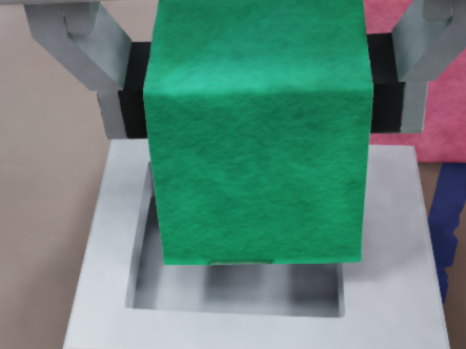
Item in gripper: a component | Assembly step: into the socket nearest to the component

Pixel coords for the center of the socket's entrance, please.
x=237, y=231
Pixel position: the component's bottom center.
x=261, y=190
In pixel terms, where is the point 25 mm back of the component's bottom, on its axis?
x=256, y=112
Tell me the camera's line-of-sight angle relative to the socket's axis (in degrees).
47.5
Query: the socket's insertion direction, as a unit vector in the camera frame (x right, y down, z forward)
[0.04, 0.78, 0.62]
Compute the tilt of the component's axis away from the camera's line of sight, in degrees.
48.4
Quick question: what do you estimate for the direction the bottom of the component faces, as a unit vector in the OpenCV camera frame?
[0.11, 0.77, 0.63]
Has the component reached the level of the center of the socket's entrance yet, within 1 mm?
No
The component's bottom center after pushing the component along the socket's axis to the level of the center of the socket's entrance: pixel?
x=261, y=214
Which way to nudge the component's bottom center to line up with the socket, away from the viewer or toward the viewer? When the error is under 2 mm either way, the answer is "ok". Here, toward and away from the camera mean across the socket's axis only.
Toward
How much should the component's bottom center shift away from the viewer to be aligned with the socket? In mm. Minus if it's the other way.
-6.7
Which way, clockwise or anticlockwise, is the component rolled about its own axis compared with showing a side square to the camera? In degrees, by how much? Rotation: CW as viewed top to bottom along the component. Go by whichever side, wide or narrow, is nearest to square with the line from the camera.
3.5° clockwise
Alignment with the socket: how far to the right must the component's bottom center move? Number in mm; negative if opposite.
-5.9
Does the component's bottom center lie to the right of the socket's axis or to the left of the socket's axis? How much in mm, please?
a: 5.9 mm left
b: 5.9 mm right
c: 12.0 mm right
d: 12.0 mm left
b
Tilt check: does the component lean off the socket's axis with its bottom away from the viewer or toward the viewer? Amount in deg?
1.7° away
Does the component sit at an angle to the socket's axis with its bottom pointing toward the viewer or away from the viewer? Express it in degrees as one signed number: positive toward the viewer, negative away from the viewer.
-1.7
